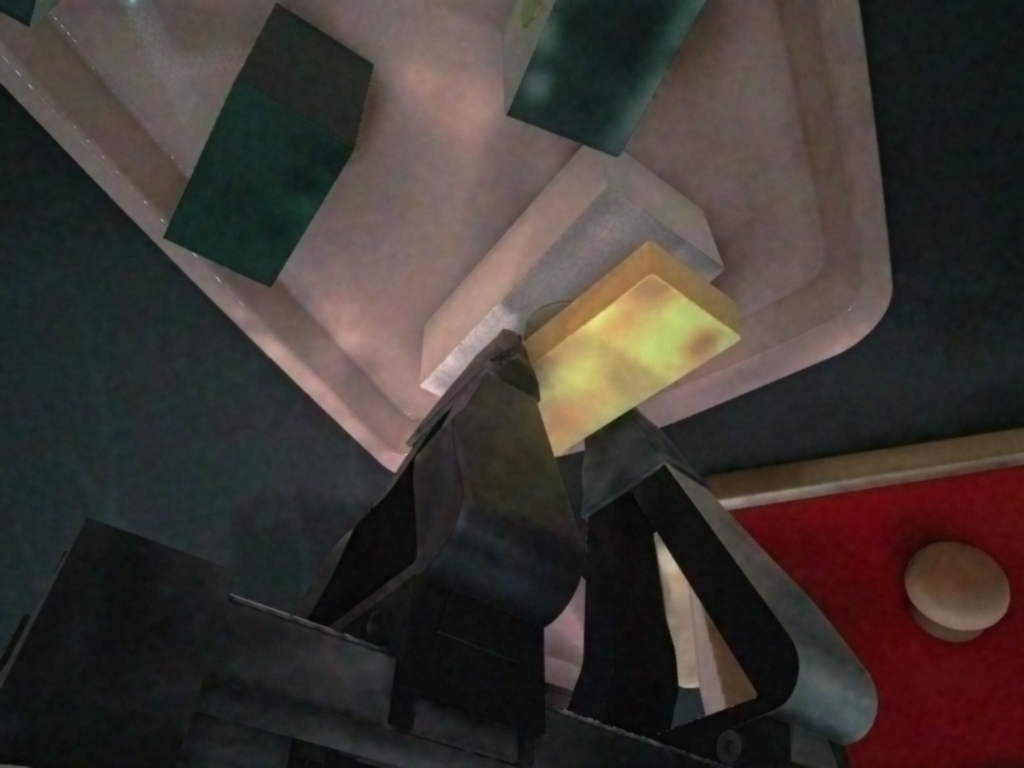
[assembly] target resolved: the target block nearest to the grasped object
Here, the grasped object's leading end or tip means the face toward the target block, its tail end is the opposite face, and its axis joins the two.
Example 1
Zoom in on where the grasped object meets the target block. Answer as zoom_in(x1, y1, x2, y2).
zoom_in(240, 90, 760, 610)
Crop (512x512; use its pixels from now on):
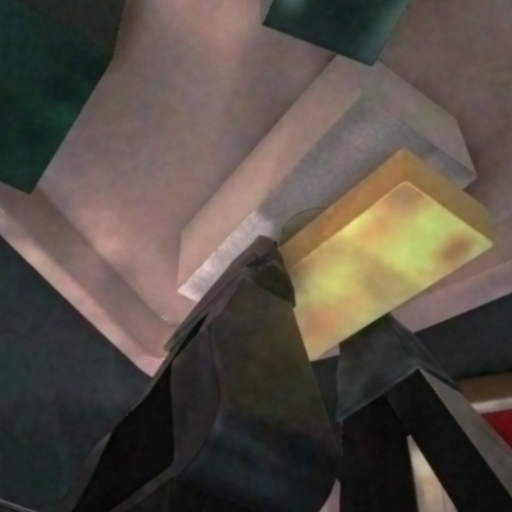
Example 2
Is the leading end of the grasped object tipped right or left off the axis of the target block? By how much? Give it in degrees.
7° right
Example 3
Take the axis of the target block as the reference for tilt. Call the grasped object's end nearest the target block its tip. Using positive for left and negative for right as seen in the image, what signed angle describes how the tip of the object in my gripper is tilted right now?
-7°
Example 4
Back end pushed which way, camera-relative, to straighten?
Toward the camera.
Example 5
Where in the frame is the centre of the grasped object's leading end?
[321, 273]
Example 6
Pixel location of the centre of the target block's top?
[318, 242]
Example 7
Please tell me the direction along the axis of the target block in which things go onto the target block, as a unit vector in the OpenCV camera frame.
[-0.03, -0.71, 0.70]
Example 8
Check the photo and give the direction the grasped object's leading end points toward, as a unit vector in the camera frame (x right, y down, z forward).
[0.09, -0.76, 0.64]
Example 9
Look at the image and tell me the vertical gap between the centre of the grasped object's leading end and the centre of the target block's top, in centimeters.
1.1
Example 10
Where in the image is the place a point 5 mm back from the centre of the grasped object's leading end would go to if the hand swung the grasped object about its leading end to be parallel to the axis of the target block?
[322, 289]
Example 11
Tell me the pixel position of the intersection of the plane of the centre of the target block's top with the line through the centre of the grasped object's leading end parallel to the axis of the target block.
[317, 241]
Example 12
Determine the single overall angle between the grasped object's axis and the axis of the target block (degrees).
8
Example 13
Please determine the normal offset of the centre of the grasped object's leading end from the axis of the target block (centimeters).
0.0
